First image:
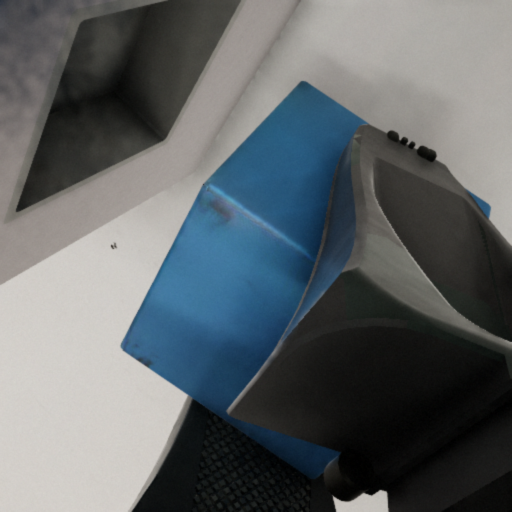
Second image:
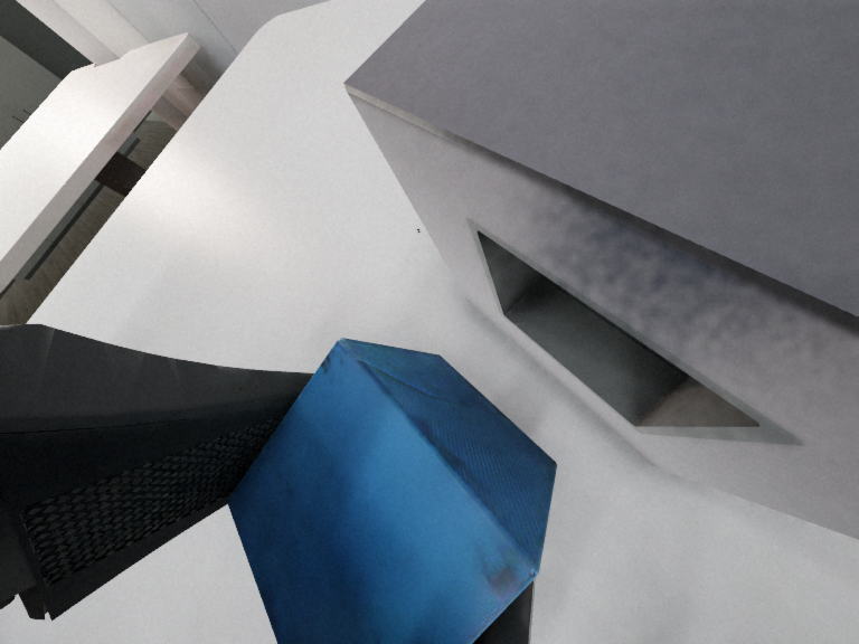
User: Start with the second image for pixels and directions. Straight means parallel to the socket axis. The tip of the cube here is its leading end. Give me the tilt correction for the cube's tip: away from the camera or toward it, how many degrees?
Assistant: Away from the camera, 10°
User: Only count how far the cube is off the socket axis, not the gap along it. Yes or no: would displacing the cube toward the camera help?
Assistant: No
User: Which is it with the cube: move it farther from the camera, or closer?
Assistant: Move it farther from the camera, 2.9 mm.
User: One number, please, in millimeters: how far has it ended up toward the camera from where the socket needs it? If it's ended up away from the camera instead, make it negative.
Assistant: +2.9 mm
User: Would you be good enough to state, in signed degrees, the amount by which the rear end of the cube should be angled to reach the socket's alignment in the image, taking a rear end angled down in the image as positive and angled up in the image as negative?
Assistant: -6°
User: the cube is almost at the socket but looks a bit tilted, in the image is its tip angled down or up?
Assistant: its tip is angled up.
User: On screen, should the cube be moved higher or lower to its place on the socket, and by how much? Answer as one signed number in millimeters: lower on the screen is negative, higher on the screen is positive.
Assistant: -5.1 mm
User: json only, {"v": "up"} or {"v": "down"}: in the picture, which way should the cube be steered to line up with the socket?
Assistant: {"v": "down"}
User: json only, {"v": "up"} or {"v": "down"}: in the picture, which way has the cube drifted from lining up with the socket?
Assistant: {"v": "up"}
